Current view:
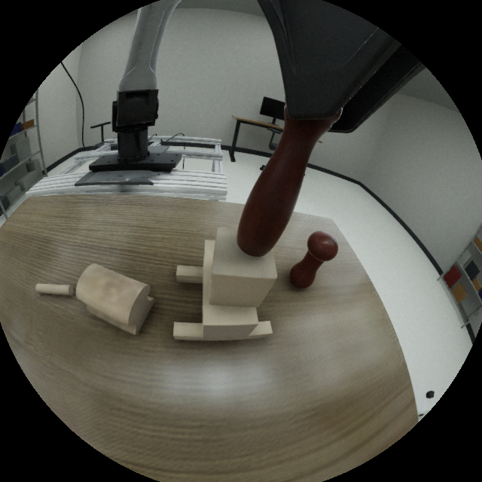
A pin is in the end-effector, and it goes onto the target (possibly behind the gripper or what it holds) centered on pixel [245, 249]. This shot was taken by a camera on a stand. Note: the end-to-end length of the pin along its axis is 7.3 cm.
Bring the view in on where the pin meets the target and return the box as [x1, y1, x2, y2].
[160, 100, 390, 330]
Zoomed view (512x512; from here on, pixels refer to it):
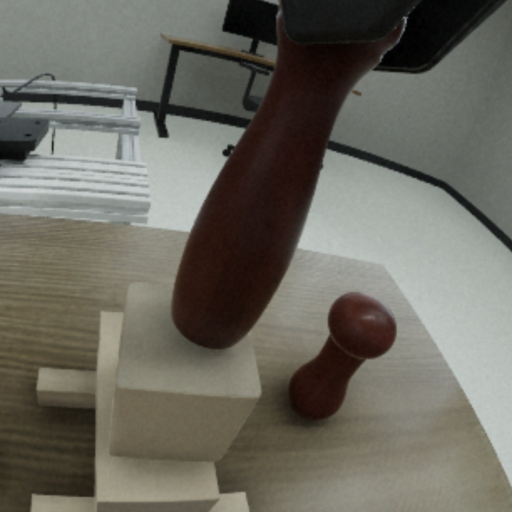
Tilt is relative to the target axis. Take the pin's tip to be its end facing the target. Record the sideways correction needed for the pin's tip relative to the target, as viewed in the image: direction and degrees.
Right, 3.9°
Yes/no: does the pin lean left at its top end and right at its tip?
no
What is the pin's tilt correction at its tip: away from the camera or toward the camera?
The tip needs 2.8° toward the camera.
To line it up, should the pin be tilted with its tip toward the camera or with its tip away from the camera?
Tilt it 2.8° with its tip toward the camera.
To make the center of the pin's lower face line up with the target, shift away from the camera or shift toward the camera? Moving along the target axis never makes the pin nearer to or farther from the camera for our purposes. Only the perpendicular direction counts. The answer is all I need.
toward
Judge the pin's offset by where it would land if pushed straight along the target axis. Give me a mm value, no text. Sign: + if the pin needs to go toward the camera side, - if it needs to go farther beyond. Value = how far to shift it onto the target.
4
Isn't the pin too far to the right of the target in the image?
Yes
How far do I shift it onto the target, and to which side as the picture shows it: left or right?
3 mm to the left
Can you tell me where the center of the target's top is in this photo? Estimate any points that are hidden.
(189, 333)
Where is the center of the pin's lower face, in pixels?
(207, 320)
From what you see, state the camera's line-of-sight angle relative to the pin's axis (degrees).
46.2
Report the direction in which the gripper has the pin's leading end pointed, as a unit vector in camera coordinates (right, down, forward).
[-0.25, 0.67, 0.70]
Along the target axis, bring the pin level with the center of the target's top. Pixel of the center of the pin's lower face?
(205, 326)
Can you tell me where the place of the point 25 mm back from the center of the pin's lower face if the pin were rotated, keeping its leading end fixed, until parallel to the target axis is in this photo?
(242, 217)
